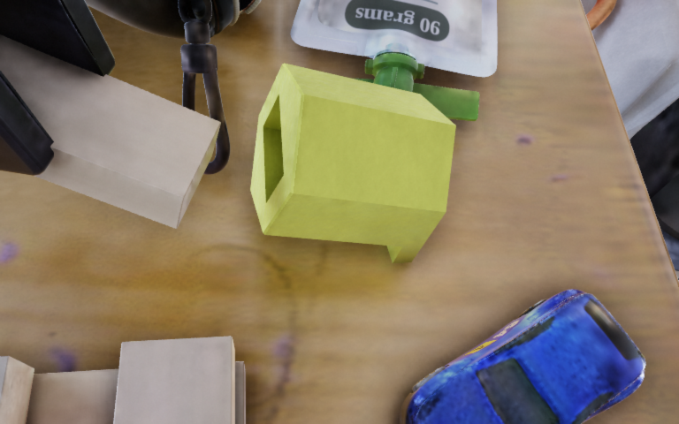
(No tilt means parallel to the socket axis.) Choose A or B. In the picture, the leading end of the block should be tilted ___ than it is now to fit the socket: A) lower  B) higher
B
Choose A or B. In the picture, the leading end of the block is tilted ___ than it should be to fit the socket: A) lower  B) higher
A
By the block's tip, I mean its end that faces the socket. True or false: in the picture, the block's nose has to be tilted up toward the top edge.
True
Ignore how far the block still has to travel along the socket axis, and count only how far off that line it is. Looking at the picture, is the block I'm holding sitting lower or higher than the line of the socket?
lower
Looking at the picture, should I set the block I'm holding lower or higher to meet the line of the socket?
higher
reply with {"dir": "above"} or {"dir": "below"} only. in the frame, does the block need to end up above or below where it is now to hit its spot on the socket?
{"dir": "above"}
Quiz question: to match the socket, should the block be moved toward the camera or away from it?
Away from it
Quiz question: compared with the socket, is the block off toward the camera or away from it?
Toward it
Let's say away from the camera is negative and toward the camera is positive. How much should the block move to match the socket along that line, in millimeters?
-6.2 mm
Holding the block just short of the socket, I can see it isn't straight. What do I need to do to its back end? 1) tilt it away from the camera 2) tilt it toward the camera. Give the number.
2
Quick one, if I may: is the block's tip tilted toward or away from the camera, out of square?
Toward
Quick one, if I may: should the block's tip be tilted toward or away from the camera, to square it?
Away
